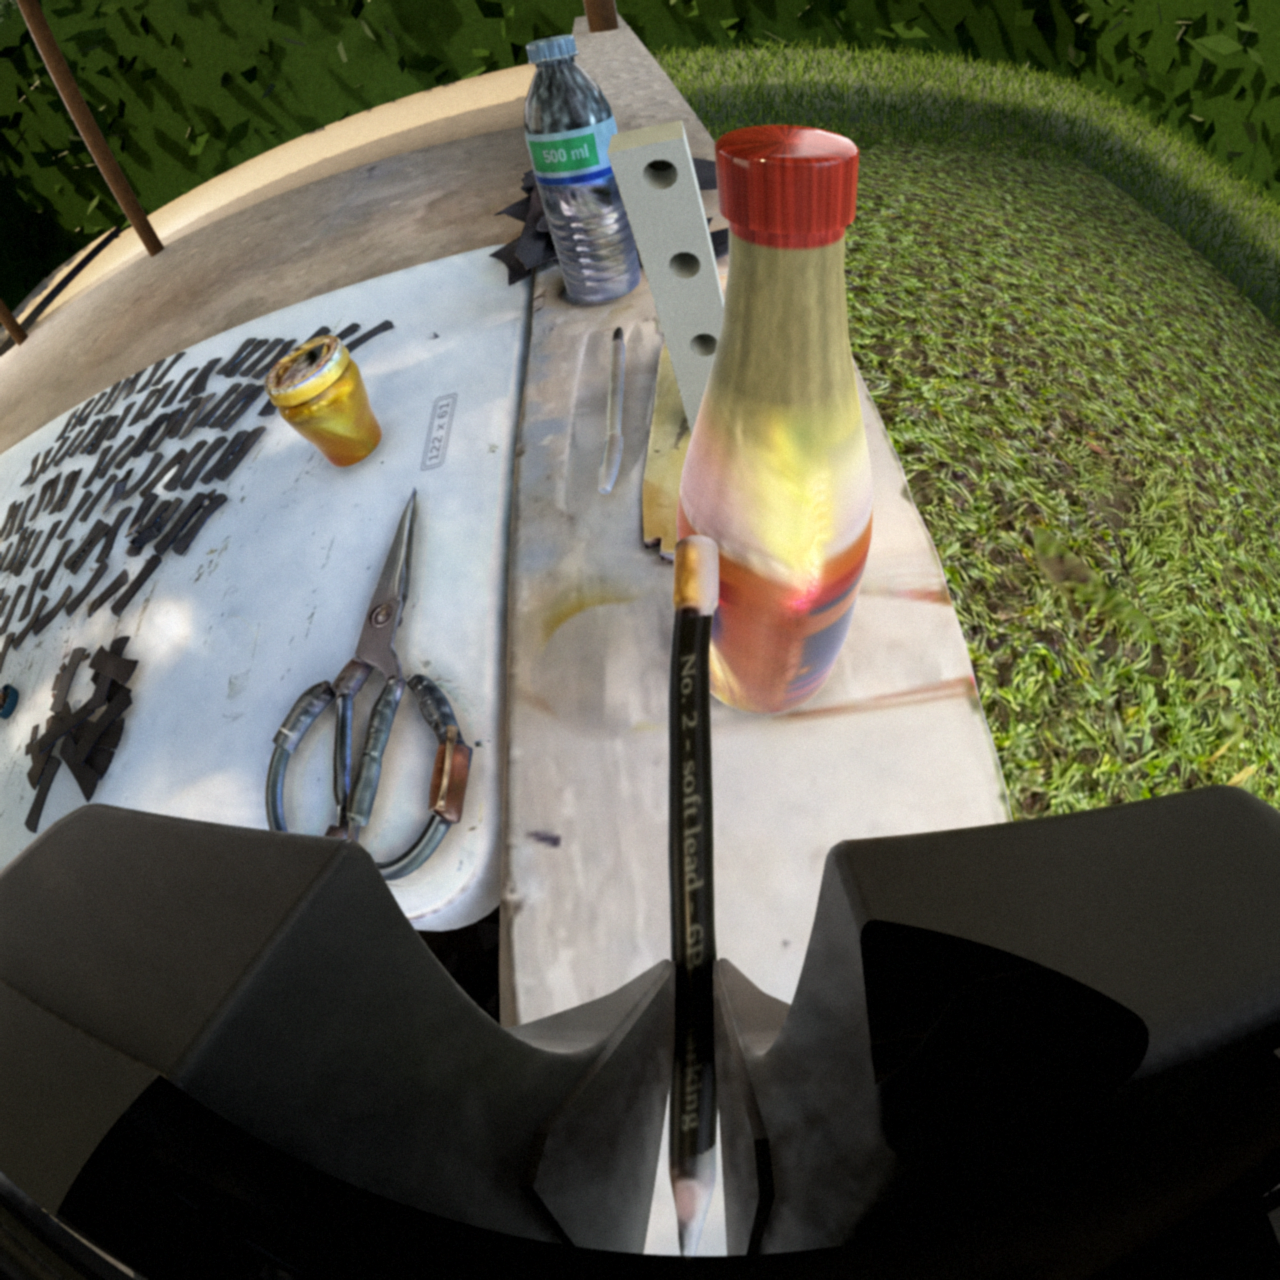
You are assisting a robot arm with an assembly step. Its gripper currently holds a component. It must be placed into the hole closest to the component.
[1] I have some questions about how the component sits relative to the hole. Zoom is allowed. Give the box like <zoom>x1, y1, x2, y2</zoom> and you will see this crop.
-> <zoom>310, 110, 890, 690</zoom>
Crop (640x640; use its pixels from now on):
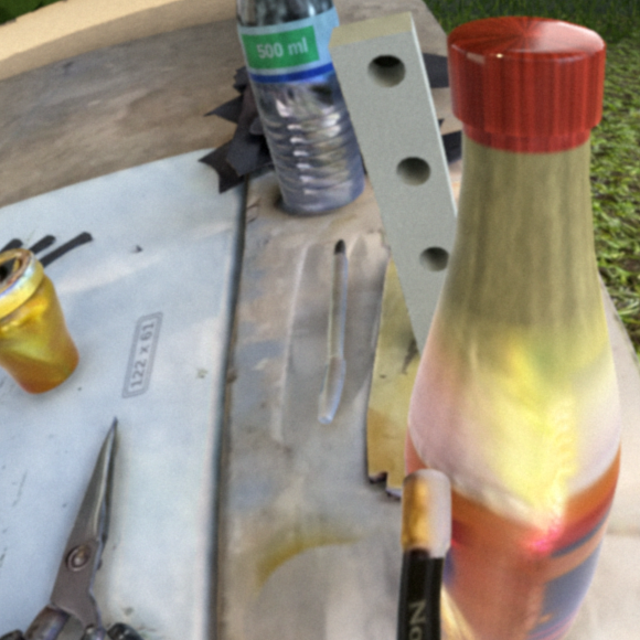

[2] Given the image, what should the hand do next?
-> It's lined up and straight, so guide it straight in.
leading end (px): (425, 482)
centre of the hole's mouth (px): (413, 171)
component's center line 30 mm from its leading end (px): (428, 589)
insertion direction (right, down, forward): [0.03, -0.87, 0.48]
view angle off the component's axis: 52°
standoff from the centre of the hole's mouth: 159.6 mm
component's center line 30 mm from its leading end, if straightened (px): (428, 590)
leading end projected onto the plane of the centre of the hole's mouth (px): (412, 172)
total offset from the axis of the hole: 0.3 mm
